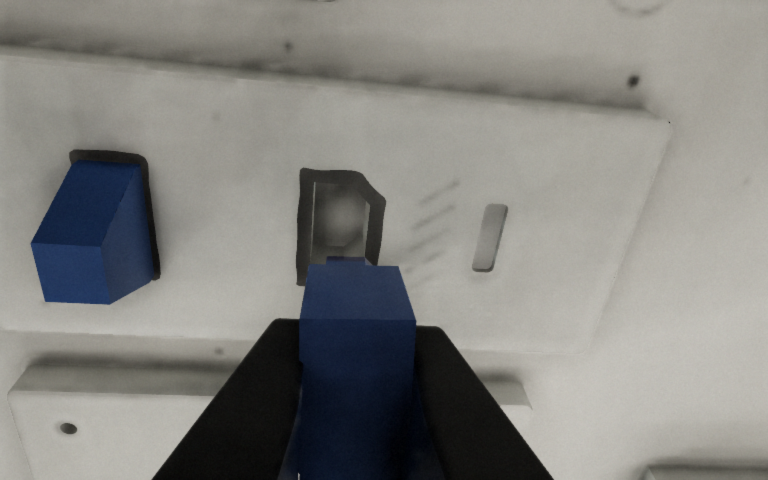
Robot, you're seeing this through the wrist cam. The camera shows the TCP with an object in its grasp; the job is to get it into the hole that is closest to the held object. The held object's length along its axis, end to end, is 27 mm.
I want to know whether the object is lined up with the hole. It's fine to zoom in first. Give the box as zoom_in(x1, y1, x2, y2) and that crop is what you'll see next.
zoom_in(30, 0, 500, 470)
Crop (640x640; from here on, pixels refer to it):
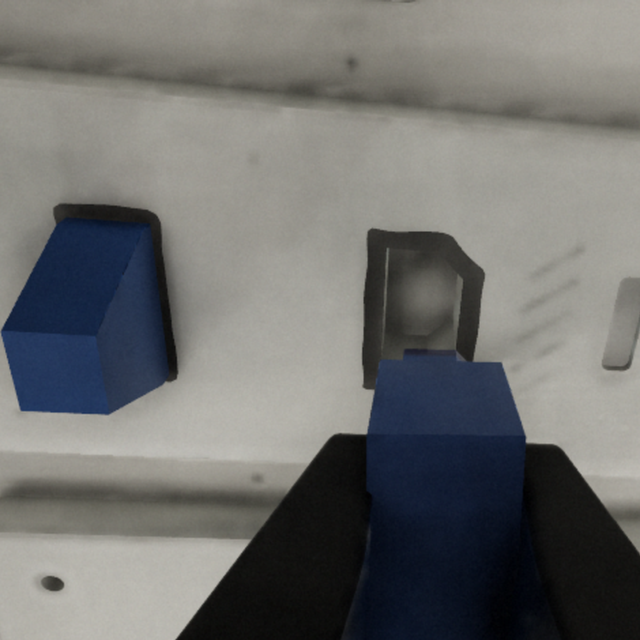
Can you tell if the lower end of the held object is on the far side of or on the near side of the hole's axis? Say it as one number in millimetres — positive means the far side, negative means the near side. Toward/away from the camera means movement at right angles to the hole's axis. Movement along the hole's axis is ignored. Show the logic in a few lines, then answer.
Leading end at (436, 418), hole at (421, 317)
Gap along the axis ≈ 14.5 mm
Pushed straight in, it lands at (435, 354)
Its miss has a component of 37.2 px to the far side
Scale that way ≈ 6.61 px/mm
Offset = 37.2 / 6.61 = 5.6 mm
Answer: 5.6
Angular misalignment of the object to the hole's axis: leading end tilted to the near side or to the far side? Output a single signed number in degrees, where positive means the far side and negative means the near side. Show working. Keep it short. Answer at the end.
Leading end at (436, 418)
20 mm back along its center line: (440, 510)
If it were straight, that would be at (439, 550)
The difference has a component of 35.5 px to the near side
At about 8.27 px/mm, that's 35.5 / 8.27 = 4.3 mm
Its tail end leans asin(4.3 / 20) = 12° that way, so its leading end points to the far side
Answer: 12
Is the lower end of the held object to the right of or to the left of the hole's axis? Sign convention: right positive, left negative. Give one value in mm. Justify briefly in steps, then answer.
Leading end at (436, 418), hole at (421, 317)
Gap along the axis ≈ 14.5 mm
Pushed straight in, it lands at (435, 354)
Its miss has a component of 13.7 px right
Scale that way ≈ 7.6 px/mm
Offset = 13.7 / 7.6 = 1.8 mm
Answer: 1.8
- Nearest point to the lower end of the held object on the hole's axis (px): (420, 377)
